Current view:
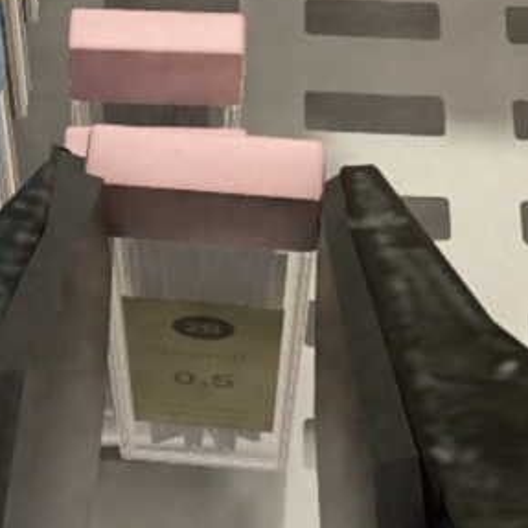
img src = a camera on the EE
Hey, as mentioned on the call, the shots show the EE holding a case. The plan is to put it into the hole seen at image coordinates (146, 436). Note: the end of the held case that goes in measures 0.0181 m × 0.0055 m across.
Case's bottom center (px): (205, 442)
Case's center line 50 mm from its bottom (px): (205, 273)
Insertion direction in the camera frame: [-0.03, 0.63, 0.78]
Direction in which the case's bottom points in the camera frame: [0.00, 0.57, 0.82]
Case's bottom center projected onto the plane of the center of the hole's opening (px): (204, 452)
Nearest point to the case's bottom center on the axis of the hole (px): (146, 426)
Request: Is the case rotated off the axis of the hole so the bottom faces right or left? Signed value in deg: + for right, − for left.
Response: +1.4
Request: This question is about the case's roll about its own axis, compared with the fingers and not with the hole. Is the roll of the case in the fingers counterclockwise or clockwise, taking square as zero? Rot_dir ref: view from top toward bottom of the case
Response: Clockwise
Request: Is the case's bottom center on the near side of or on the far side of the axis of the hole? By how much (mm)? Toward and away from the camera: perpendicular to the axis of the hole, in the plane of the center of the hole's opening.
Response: Near side, 1.6 mm
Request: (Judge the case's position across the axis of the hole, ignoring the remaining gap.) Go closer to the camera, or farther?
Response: Farther.
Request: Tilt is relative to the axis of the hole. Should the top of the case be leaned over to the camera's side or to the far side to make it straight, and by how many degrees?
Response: To the far side, 4.4 degrees.
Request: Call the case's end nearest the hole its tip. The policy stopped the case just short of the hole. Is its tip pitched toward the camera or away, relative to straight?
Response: Its tip is pitched away from the camera.
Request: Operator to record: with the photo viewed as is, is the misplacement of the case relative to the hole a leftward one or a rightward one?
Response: Rightward
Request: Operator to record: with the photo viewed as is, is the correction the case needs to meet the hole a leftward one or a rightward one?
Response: Leftward
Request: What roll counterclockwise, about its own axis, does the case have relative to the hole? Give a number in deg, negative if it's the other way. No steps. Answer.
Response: -2.7
